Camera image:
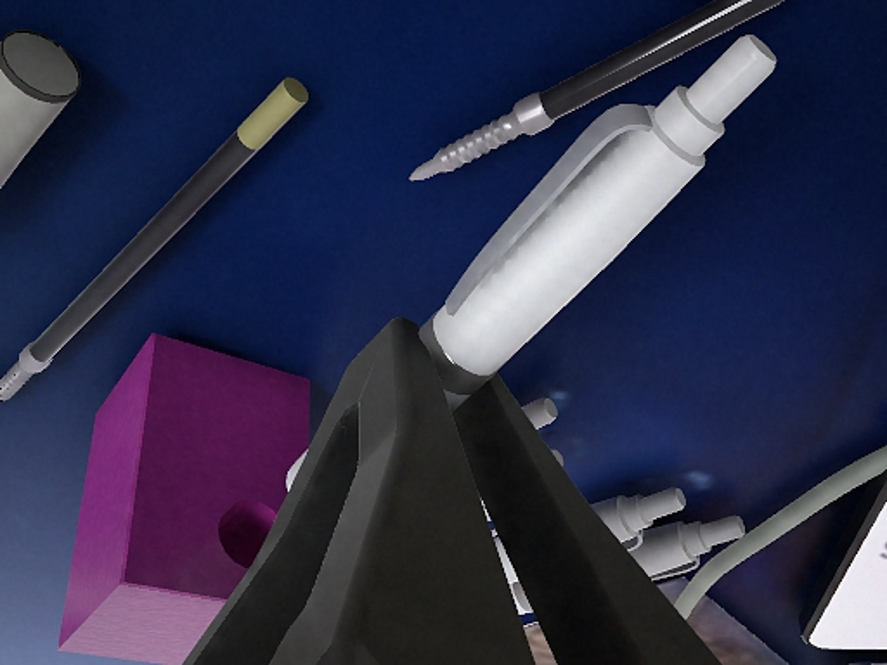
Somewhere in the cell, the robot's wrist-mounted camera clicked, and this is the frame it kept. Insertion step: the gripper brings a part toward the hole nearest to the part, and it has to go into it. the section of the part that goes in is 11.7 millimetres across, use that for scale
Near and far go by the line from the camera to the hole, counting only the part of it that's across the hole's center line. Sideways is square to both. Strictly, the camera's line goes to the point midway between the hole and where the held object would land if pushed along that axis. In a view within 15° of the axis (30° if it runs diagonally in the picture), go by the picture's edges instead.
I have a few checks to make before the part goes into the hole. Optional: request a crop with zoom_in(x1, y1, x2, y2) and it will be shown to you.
zoom_in(150, 420, 370, 640)
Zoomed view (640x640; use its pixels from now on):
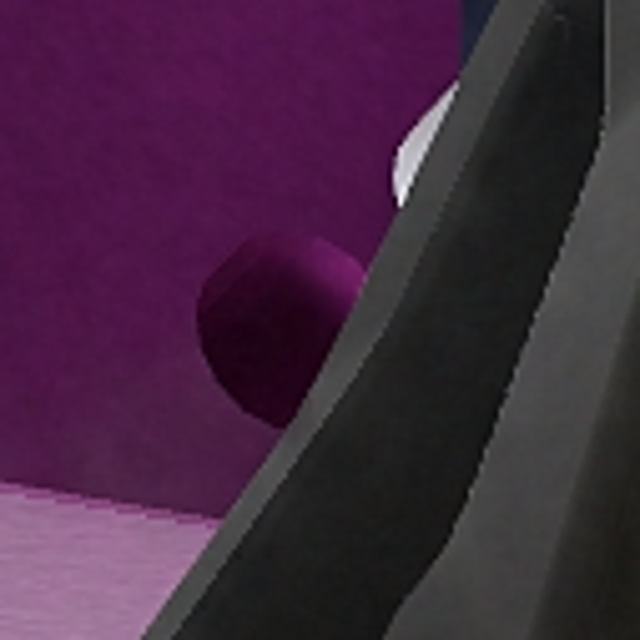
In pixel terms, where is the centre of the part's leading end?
(484, 201)
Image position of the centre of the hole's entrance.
(298, 331)
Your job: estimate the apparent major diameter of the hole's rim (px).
216 px
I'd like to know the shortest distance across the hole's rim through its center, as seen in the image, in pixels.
184 px
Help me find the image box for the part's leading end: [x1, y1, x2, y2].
[395, 115, 570, 291]
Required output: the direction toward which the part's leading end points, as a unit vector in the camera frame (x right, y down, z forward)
[-0.57, 0.59, 0.57]
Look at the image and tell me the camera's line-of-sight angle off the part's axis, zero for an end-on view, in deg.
43.8°
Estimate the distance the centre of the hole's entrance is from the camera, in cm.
17.9 cm
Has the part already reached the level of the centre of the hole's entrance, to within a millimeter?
No
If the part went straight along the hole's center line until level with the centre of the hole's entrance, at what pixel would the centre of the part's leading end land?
(330, 340)
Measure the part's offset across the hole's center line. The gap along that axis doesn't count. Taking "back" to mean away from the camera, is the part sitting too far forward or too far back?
too far back
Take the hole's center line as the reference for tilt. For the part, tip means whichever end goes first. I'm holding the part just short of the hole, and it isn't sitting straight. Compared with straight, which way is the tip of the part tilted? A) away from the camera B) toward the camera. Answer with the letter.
B
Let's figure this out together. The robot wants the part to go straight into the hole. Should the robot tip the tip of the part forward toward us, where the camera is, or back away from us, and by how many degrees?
Back away from us, 4.9 degrees.
